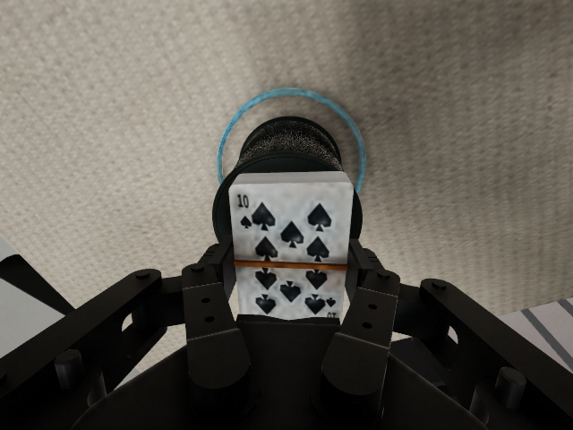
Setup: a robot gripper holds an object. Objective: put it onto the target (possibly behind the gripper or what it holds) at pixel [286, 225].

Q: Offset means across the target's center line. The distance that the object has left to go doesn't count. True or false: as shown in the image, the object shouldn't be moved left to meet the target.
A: False
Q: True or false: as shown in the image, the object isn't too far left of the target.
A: True
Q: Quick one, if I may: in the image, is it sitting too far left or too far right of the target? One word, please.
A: right
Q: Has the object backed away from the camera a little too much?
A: Yes
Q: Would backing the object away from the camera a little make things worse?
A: Yes
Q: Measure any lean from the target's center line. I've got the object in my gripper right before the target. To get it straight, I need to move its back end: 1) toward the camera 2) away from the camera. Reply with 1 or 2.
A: 2
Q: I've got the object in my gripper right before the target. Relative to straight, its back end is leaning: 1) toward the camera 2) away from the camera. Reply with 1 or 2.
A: 1
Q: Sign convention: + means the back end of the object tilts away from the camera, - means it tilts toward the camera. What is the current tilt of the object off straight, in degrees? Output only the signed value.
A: -5
